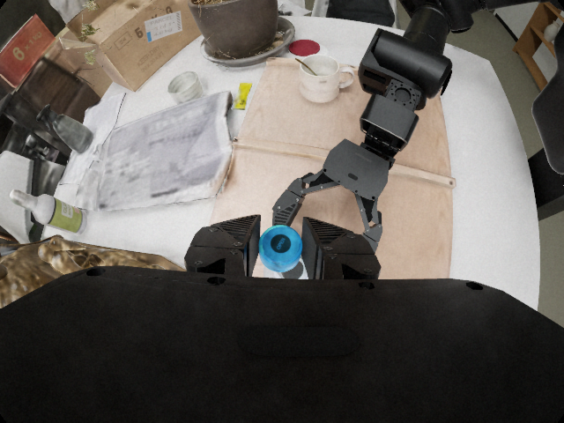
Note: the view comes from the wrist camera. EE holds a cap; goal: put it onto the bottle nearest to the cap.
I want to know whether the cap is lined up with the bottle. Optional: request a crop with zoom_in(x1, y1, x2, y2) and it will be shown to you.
zoom_in(240, 210, 340, 310)
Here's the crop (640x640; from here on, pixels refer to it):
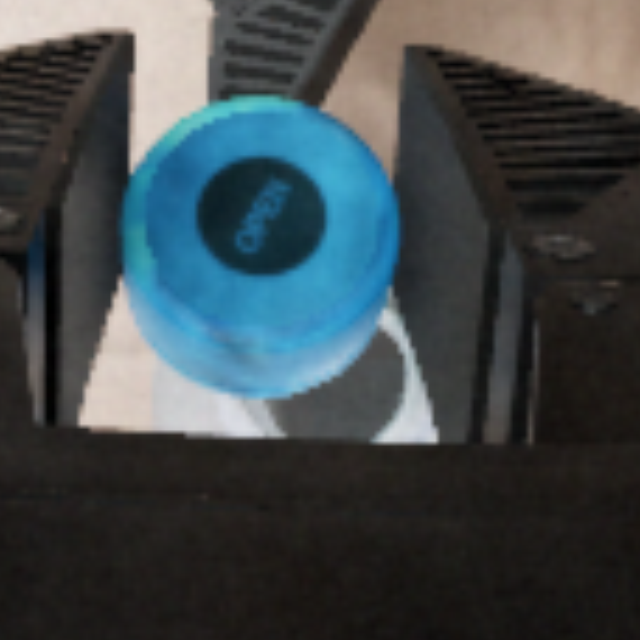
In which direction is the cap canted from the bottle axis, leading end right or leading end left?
left
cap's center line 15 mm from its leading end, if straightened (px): (241, 255)
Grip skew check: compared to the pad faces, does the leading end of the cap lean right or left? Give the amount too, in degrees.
0°
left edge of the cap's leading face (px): (124, 267)
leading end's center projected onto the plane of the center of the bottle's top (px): (276, 297)
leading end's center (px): (256, 273)
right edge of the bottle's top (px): (420, 371)
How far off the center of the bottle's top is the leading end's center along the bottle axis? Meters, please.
Hard to tell when looking along the axis: probably 0.0150 to 0.0370 m. A look from the side would help.
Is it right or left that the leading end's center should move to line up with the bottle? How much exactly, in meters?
right, 0.0064 m
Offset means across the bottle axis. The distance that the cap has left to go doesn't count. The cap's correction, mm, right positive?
6.4 mm
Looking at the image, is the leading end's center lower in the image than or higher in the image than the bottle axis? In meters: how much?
higher, 0.0101 m
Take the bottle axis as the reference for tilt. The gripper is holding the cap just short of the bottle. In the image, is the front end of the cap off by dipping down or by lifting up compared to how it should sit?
down
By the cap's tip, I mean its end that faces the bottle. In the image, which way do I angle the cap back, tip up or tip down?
Tip up
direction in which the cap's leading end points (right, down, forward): [-0.04, 0.52, 0.85]
